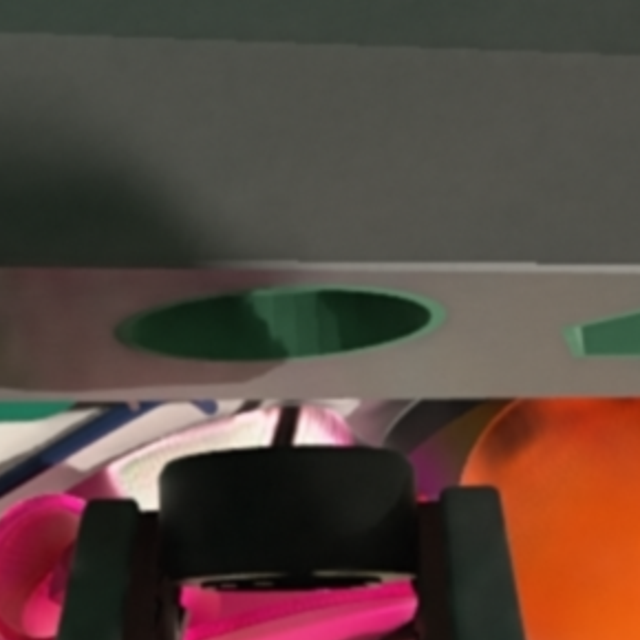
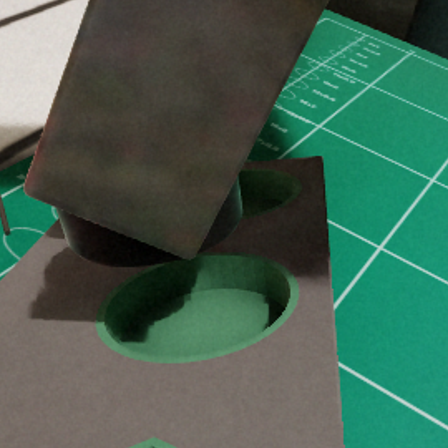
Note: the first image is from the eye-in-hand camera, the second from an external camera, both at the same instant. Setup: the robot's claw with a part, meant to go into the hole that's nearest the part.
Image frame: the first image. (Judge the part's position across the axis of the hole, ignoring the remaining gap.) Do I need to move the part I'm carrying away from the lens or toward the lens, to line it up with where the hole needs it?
I need to move it toward the lens.

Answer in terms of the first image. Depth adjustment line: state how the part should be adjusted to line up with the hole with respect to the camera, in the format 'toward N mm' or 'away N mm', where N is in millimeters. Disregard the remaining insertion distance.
toward 3.4 mm
